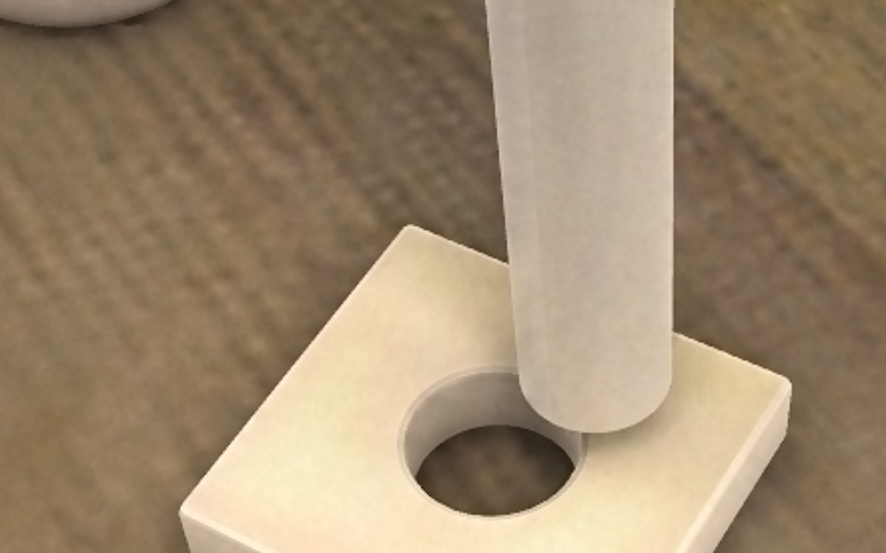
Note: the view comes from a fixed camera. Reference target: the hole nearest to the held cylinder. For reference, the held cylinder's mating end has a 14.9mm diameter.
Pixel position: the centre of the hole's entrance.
(492, 440)

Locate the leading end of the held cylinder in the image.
(595, 374)

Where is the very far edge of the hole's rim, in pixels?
(491, 371)

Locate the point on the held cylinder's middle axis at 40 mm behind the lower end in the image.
(589, 62)

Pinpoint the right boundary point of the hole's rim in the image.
(581, 437)

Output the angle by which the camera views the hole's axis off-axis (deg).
36.4 degrees

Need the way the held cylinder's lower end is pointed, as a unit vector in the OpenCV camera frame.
[0.06, 0.59, 0.80]

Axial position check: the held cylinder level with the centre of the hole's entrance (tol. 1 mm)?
No

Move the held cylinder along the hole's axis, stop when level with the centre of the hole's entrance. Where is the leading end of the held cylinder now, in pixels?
(595, 402)

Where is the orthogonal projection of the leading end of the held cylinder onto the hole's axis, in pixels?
(490, 413)

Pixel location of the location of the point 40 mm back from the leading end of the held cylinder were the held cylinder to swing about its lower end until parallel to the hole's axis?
(594, 69)

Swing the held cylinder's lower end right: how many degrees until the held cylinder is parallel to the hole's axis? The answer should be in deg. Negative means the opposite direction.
-0.5

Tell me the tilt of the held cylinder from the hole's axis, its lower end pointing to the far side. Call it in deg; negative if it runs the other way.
-1.4

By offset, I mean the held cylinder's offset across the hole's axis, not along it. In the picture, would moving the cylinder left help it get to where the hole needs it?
Yes

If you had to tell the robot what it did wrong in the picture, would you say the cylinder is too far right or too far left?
I'd say it's too far right.

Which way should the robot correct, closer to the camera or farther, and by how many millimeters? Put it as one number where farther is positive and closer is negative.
-4.3 mm
